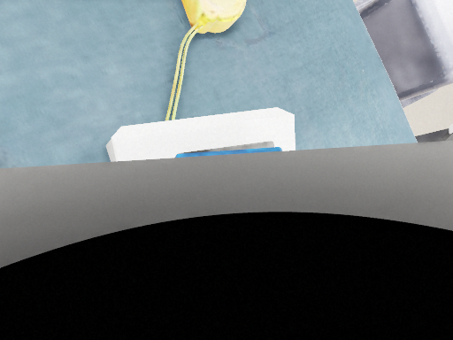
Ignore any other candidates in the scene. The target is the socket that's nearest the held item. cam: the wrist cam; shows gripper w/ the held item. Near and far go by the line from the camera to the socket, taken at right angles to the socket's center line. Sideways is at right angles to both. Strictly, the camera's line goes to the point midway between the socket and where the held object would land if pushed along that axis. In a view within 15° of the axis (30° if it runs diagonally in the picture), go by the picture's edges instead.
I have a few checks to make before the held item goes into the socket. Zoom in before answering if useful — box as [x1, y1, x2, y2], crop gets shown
[150, 100, 330, 280]
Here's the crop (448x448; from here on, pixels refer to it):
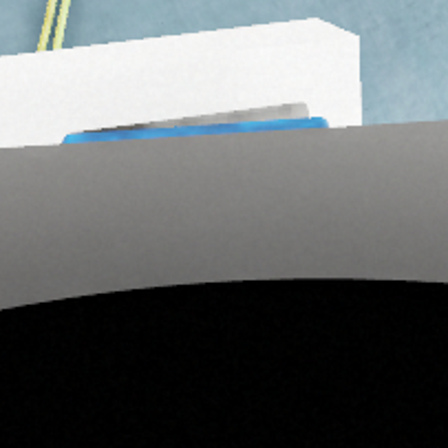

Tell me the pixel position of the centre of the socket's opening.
(199,231)

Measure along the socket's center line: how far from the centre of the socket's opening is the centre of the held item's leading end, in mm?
12.4 mm

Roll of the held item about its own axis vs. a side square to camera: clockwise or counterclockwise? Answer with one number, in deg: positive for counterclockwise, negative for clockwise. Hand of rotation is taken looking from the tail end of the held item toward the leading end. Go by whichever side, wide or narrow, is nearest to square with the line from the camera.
3

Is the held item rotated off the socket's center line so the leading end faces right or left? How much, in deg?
Right, 12°

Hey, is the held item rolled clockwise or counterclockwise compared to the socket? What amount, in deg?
0°

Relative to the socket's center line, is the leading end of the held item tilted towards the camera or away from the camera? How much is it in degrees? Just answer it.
Towards, 8°

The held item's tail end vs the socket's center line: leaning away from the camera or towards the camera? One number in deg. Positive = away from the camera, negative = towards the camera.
8

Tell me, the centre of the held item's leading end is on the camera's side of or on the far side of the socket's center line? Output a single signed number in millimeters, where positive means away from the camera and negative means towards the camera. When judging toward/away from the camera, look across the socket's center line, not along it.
-3.3

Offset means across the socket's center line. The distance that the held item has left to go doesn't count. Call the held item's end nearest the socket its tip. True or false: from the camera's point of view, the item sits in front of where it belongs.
True

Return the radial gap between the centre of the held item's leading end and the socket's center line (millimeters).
3.3 mm
